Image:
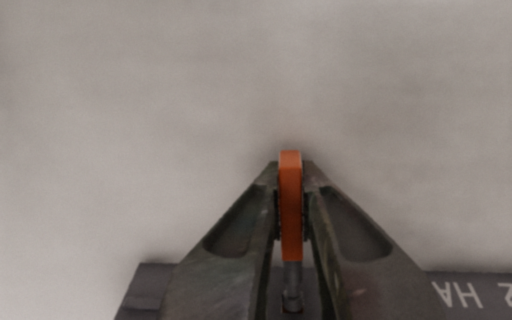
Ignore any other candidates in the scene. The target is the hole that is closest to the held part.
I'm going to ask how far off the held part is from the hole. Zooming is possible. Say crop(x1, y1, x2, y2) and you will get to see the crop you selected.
crop(240, 210, 350, 320)
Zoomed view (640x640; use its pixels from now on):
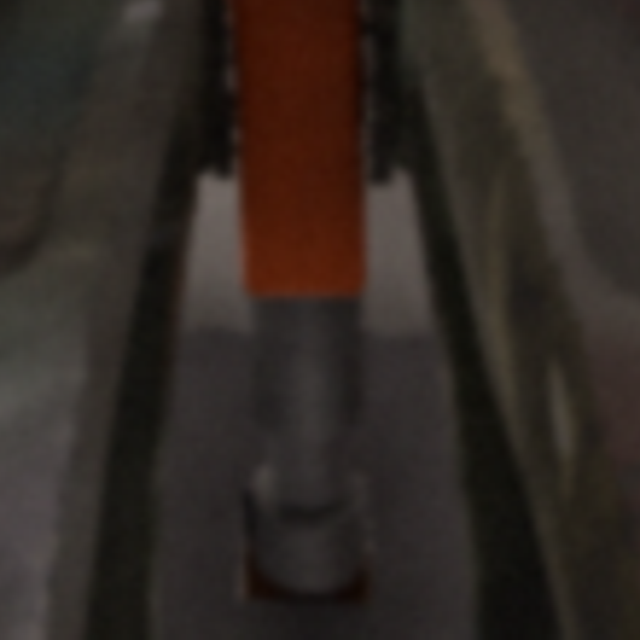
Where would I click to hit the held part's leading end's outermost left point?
(255, 559)
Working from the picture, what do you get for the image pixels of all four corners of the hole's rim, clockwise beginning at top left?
(243, 492), (367, 496), (371, 603), (241, 598)
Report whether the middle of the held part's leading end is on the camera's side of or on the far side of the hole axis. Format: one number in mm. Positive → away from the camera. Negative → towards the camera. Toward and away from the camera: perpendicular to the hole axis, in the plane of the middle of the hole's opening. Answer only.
-4.1
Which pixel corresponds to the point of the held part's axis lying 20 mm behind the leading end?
(305, 325)
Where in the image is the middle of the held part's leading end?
(310, 560)
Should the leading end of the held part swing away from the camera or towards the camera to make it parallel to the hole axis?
away
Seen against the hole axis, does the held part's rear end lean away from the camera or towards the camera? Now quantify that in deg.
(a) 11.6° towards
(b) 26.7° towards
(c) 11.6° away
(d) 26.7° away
c
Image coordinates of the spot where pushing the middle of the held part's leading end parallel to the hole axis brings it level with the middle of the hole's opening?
(310, 593)
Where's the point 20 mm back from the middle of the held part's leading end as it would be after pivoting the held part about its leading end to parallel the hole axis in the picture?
(311, 366)
